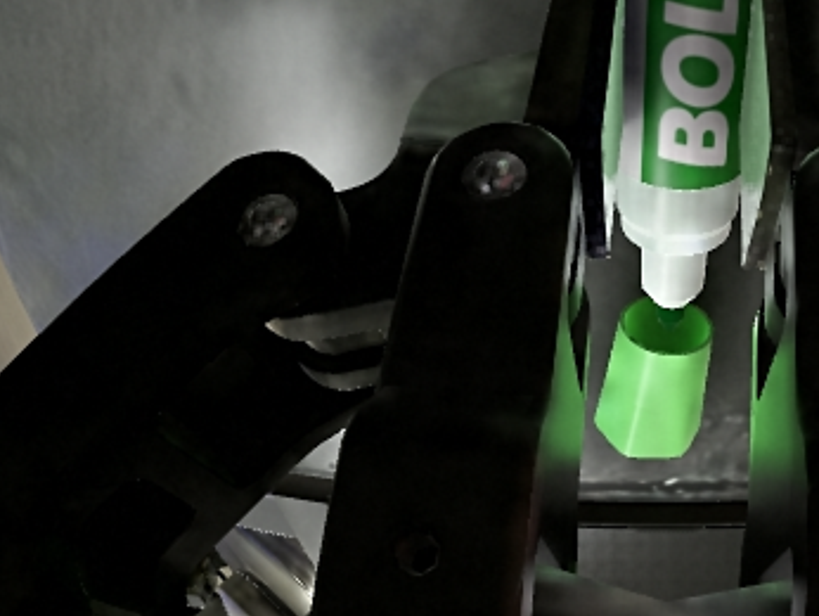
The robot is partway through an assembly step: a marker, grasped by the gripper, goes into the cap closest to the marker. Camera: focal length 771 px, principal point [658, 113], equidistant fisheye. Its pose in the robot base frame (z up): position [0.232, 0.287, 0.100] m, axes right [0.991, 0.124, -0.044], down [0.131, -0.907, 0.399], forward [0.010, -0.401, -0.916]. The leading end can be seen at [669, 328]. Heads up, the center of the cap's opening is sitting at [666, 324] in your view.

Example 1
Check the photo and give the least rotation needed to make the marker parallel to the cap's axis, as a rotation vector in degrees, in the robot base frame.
[-1, 0, -6]
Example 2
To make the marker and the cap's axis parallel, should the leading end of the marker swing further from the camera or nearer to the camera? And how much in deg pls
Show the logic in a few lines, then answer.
If it were straight, the marker would be seen about 51° from end-on
It's seen about 50° from end-on
Its rear end leans 51 - 50 = 1° nearer to the camera, so its leading end points further from the camera
So: nearer, 1 degree
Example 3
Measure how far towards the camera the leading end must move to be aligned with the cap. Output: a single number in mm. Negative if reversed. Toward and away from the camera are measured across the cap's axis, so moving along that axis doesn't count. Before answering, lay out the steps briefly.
Leading end at [669, 328], cap at [666, 324]
Gap along the axis ≈ 2.1 mm
Pushed straight in, it lands at [667, 338]
Its miss has a component of 13.7 px nearer to the camera
Scale that way ≈ 4.0 px/mm
Offset = 13.7 / 4.0 = 3.4 mm
So: -3.4
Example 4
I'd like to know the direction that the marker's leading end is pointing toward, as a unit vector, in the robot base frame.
[0.08, -1.00, -0.02]
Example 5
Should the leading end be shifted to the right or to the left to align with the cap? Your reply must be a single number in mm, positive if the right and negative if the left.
-0.5
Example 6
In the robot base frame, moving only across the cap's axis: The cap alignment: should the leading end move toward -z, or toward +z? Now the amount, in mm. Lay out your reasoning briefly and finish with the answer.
Move to the right ≈ -0.5 mm, along [1.00, -0.02, 0.09]
Move further from the camera ≈ 3.4 mm, along [0.09, 0.00, -1.00]
z: -0.5 × 0.09 + 3.4 × -1.0 = -3.4 mm
So: -z, 3.4 mm
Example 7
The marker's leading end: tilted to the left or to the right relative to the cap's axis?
right
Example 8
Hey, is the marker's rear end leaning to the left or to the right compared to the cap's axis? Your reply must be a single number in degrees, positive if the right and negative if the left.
-6
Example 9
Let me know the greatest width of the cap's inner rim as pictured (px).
86 px
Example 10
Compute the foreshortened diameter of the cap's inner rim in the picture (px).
54 px
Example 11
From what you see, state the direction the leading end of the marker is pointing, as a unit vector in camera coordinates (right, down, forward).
[-0.04, 0.91, 0.42]
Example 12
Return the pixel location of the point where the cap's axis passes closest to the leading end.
[668, 314]
